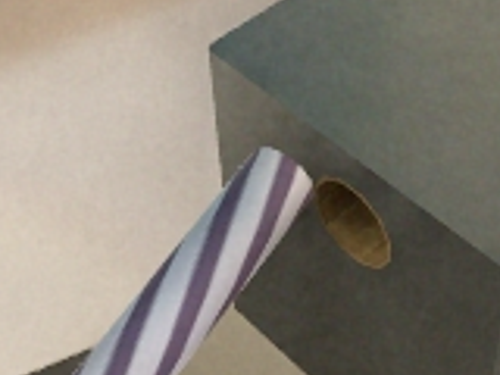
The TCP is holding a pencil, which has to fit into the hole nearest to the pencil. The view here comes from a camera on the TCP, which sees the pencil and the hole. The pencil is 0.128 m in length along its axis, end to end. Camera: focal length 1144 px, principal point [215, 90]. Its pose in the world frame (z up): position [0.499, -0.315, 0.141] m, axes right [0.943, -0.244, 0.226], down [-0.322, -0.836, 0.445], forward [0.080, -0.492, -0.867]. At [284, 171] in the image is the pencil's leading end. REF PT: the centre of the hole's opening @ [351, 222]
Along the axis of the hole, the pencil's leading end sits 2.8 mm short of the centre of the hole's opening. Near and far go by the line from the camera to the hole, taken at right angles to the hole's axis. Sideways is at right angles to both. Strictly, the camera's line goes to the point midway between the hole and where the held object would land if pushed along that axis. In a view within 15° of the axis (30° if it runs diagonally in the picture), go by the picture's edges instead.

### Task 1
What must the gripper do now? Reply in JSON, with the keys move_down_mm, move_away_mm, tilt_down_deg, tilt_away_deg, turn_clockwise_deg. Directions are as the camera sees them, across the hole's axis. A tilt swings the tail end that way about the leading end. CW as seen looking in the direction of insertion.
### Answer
{"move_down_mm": 7.9, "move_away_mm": 0.4, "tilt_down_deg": -15, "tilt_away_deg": 0, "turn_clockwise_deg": 0}

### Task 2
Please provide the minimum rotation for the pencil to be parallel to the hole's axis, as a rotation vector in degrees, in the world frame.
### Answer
[-4, -10, -10]

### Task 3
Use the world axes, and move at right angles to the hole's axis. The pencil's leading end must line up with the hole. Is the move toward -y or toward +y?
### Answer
-y

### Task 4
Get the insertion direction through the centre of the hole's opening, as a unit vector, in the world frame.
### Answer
[0.91, 0.01, -0.42]

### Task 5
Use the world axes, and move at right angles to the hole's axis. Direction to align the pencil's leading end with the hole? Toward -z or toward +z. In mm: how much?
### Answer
+z, 5 mm
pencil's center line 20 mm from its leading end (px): [162, 327]
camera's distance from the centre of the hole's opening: 11.5 cm
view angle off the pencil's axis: 64°
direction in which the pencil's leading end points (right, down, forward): [0.58, -0.68, 0.45]
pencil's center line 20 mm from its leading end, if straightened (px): [124, 285]
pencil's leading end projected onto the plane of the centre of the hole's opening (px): [304, 157]
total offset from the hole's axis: 8 mm
